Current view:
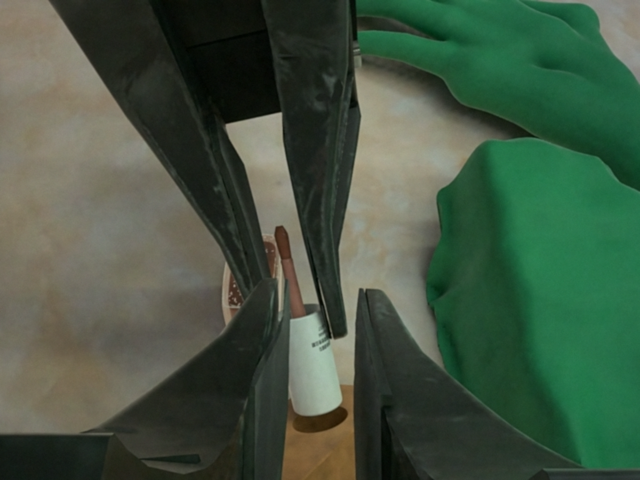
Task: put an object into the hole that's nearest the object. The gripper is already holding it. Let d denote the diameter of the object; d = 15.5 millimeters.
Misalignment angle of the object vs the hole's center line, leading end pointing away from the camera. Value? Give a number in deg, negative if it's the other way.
0
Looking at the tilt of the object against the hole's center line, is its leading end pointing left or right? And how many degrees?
left, 1°
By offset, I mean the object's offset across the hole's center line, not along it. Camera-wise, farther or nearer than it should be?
Farther
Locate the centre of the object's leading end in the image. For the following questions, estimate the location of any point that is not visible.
(318, 405)
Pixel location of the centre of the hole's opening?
(320, 418)
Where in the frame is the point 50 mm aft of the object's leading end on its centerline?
(284, 252)
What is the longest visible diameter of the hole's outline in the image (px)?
57 px
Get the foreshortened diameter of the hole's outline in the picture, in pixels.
25 px
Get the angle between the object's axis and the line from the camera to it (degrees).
67°
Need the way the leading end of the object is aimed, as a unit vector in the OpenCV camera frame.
[0.20, 0.96, 0.19]
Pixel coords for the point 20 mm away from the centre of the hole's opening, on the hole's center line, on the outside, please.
(306, 358)
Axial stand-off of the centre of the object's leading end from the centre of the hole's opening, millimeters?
2.2 mm
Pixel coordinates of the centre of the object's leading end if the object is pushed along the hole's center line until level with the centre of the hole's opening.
(319, 412)
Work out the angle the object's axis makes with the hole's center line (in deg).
1°
